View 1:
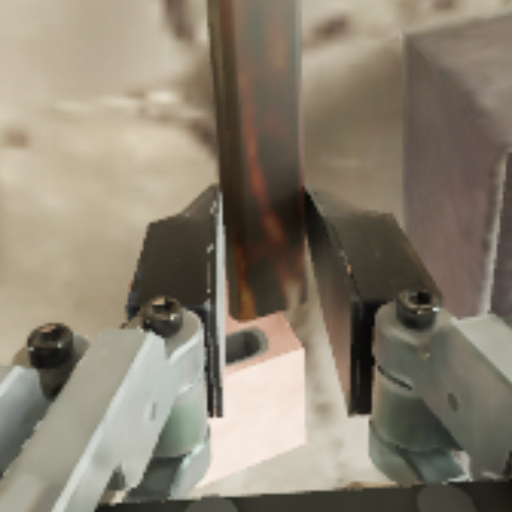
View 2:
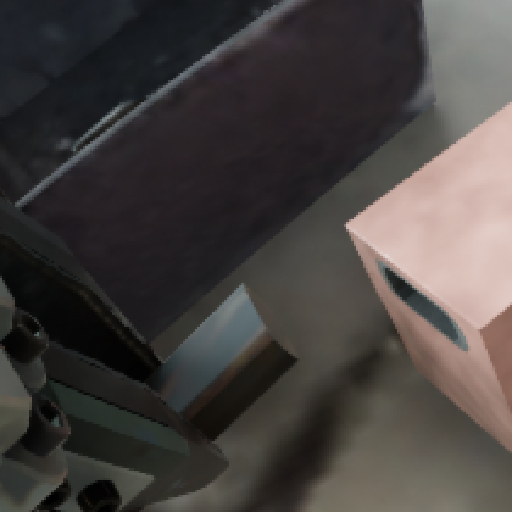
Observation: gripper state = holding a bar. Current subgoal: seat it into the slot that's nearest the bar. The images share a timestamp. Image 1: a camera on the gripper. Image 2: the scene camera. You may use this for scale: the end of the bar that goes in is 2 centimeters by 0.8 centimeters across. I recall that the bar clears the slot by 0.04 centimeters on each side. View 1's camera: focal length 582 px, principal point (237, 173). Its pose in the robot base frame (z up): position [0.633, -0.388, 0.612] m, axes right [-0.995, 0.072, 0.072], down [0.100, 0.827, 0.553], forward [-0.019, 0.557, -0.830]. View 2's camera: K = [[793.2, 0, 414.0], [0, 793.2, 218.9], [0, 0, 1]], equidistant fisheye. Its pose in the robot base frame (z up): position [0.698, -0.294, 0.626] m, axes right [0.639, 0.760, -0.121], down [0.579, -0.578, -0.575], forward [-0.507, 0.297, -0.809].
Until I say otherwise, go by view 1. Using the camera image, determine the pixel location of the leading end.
(267, 305)

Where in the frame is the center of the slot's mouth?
(223, 351)

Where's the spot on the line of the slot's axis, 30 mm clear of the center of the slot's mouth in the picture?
(212, 269)

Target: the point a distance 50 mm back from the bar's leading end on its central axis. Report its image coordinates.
(258, 101)

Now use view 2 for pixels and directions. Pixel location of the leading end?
(270, 319)

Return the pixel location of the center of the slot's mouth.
(420, 304)

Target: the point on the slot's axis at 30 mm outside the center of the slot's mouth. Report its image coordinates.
(281, 414)

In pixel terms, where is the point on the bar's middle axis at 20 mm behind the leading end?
(188, 398)

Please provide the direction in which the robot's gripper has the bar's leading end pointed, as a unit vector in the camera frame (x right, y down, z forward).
[0.72, -0.69, 0.06]

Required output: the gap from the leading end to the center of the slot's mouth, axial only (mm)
21.8 mm

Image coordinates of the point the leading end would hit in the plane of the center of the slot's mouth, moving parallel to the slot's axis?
(371, 243)

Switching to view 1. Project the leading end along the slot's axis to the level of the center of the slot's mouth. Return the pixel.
(271, 364)

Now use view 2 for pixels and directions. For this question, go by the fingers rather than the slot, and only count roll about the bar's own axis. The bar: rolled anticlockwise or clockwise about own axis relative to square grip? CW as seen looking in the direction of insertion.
Anticlockwise

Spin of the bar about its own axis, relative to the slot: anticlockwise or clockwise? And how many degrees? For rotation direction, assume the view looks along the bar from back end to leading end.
Anticlockwise, 6 degrees

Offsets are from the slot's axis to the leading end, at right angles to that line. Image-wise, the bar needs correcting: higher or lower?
Lower

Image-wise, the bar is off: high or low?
High

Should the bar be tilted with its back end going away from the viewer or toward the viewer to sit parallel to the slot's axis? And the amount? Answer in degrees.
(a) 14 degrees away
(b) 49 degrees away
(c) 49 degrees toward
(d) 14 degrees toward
d

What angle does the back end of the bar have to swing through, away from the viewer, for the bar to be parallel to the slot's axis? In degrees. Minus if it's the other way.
-14

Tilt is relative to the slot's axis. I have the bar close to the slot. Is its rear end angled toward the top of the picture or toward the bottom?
Bottom

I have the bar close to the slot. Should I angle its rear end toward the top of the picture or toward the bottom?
Top

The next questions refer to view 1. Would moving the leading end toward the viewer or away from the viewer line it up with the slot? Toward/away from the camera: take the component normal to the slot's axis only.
Away

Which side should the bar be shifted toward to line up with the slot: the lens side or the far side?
the far side
